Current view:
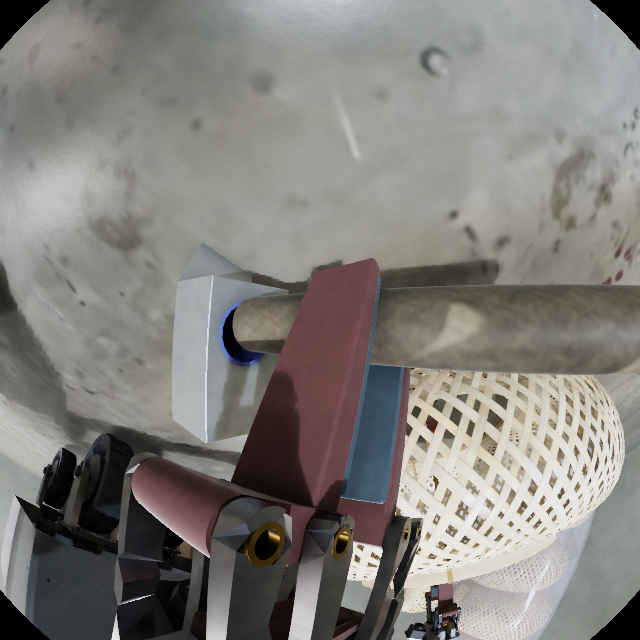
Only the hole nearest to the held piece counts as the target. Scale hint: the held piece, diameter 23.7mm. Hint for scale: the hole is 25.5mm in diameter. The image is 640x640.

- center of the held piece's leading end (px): [252, 324]
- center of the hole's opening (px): [246, 333]
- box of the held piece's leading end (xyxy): [230, 298, 271, 350]
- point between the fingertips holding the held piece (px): [366, 311]
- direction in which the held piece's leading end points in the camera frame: [-0.78, -0.01, 0.62]
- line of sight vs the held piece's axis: 38°
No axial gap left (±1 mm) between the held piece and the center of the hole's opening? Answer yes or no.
yes
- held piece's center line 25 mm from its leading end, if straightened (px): [292, 326]
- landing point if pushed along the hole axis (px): [251, 324]
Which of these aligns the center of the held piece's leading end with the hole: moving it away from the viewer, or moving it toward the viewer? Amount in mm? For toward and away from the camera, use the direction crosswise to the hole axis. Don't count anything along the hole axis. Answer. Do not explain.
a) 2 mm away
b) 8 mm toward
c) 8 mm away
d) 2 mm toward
d
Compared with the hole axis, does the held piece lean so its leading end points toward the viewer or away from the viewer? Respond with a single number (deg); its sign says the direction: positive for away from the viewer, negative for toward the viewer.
0
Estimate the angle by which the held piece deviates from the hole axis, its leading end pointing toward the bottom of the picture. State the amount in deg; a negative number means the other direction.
1
